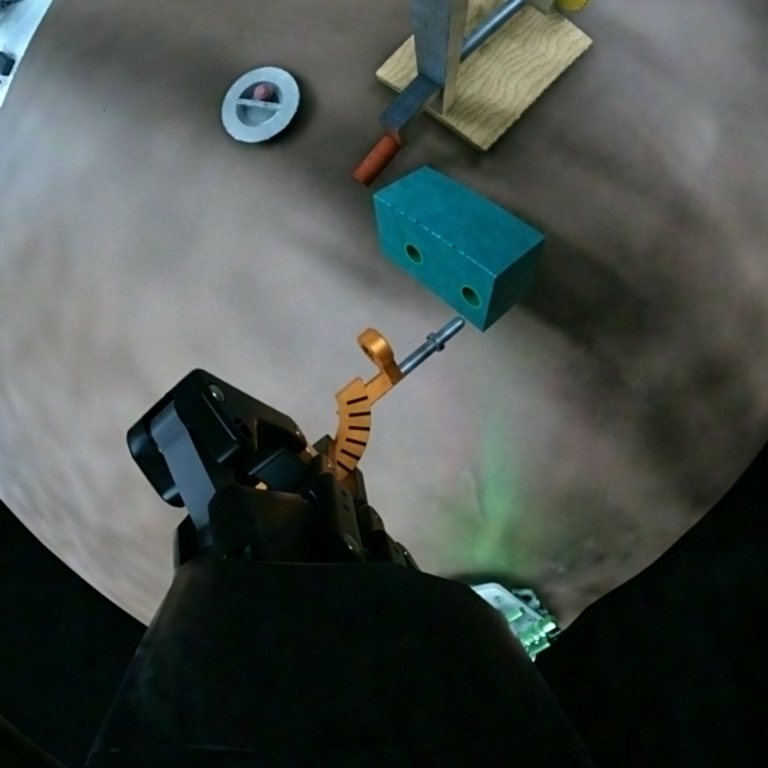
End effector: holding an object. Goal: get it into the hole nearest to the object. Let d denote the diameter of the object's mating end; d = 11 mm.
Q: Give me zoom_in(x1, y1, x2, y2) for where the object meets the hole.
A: zoom_in(420, 260, 520, 360)
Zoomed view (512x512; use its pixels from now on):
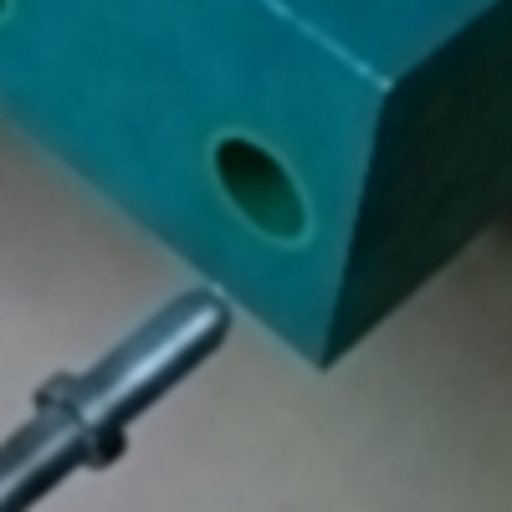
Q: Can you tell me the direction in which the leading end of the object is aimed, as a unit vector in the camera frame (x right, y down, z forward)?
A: [0.76, -0.64, 0.15]
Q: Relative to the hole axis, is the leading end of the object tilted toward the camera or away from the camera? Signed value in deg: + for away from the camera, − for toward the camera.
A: -3
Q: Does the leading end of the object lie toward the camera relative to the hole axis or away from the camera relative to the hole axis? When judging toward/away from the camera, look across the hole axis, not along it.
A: Toward
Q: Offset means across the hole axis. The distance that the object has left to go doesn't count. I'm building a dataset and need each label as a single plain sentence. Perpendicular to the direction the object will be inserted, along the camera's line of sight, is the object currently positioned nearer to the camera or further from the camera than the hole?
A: It is positioned nearer to the camera.
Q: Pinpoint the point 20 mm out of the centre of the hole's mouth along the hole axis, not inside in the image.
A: [134, 289]
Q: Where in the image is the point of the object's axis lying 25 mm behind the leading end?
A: [46, 449]
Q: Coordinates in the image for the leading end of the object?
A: [217, 305]
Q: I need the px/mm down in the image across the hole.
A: 9.1
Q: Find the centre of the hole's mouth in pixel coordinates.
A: [259, 188]
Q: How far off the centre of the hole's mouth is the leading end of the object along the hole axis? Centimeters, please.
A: 1.49 cm
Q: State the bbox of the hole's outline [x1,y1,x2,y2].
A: [216, 138, 304, 238]
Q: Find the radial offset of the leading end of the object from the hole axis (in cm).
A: 0.73 cm
